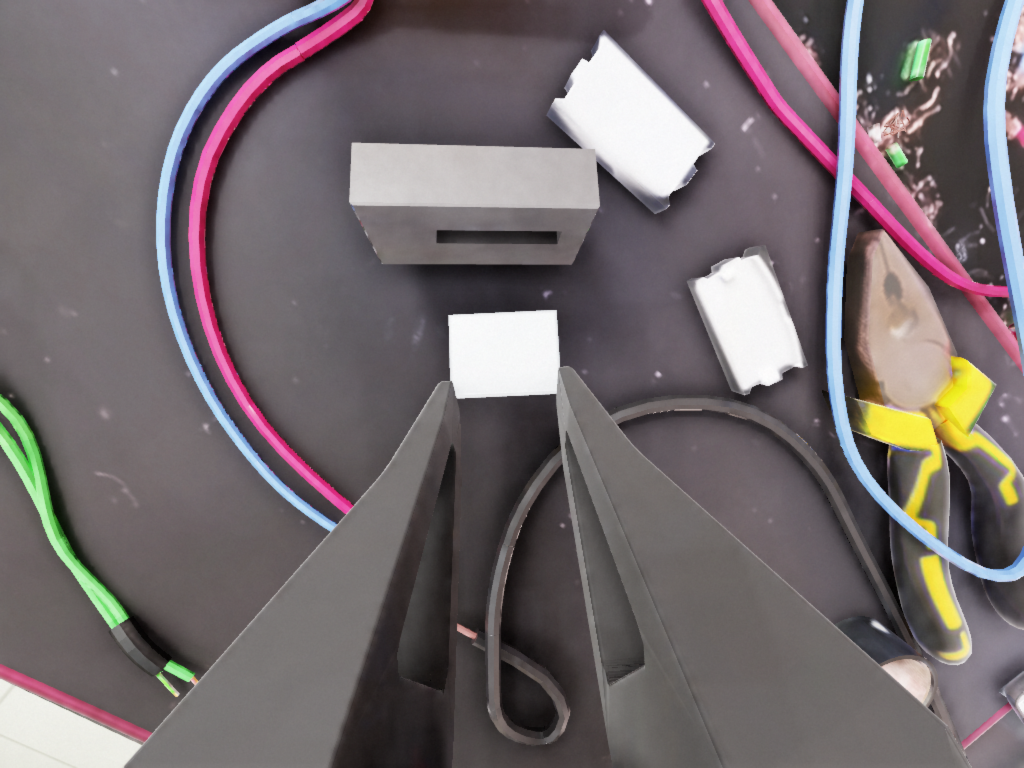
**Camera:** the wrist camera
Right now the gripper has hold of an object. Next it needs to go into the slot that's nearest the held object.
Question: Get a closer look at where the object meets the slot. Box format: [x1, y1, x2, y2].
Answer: [360, 150, 620, 410]
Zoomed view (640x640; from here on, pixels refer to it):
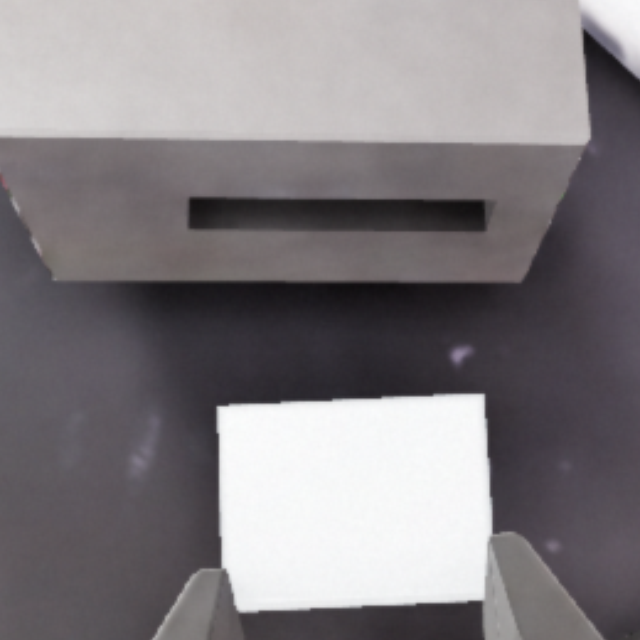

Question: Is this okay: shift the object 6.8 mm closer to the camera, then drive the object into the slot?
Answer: No. Swing the object's rear end 2° closer to the camera, pivoting on its leading end. Roll it 5° clockwise, as seen from its rear end. Then make that move, and push it straight in.

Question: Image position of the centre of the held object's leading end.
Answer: [351, 403]

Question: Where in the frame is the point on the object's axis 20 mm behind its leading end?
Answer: [359, 593]

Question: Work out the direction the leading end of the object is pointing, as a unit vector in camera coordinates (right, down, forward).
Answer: [-0.05, -0.99, 0.14]

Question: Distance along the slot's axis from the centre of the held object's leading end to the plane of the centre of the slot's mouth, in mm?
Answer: 17.5 mm

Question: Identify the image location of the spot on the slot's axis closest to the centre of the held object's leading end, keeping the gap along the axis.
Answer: [345, 379]

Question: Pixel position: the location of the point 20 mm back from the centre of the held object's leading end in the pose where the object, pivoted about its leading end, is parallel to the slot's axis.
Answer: [357, 592]
